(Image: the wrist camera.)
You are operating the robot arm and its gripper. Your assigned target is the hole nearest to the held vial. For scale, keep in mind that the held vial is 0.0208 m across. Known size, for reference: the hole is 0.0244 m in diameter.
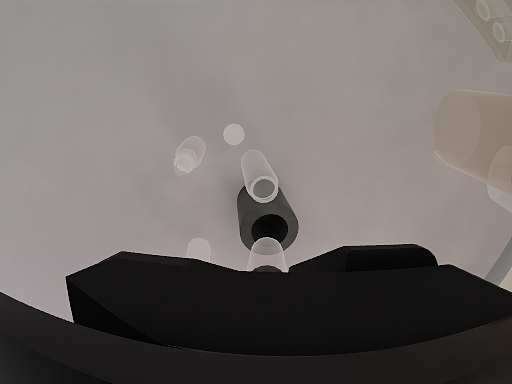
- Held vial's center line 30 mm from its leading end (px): [266, 266]
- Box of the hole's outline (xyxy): [251, 214, 288, 246]
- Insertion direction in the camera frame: [-0.11, -0.35, 0.93]
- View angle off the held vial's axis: 15°
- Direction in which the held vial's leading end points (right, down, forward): [0.04, -0.03, 1.00]
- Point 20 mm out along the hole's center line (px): [275, 247]
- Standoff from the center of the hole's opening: 3.5 mm
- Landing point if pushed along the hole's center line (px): [266, 249]
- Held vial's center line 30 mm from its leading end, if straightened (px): [274, 281]
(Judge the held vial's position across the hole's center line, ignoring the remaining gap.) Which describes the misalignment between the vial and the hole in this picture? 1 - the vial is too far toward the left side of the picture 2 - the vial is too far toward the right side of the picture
1
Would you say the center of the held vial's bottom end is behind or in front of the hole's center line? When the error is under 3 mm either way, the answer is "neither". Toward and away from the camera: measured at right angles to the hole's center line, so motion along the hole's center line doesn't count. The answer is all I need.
Behind
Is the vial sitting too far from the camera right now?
Yes
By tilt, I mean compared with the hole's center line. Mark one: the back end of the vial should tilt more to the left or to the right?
right
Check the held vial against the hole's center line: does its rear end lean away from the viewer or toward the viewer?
Toward
